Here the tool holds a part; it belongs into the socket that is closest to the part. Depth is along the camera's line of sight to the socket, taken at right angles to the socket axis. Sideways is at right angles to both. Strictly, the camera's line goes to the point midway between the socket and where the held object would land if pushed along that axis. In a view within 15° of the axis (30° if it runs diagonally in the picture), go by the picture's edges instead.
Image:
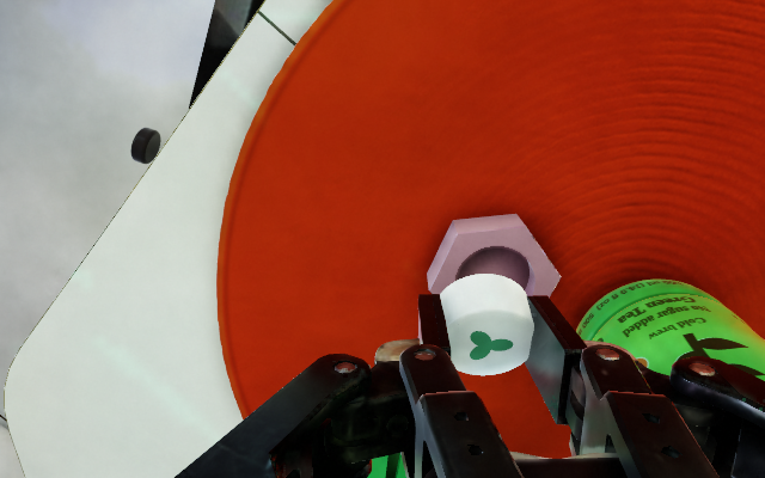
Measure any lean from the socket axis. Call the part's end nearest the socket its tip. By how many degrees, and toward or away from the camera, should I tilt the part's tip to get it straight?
18 degrees, away from the camera.
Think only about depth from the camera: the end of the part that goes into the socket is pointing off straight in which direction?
Toward the camera
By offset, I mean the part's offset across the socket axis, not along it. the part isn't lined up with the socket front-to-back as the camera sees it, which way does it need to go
back, away from the camera
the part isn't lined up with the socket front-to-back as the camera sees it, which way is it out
forward, toward the camera
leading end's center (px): (480, 307)
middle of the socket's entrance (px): (494, 284)
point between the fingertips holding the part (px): (482, 324)
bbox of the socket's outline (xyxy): [454, 246, 535, 320]
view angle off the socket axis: 25°
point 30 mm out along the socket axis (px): (509, 317)
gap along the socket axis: 39.5 mm
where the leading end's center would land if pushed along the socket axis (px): (466, 264)
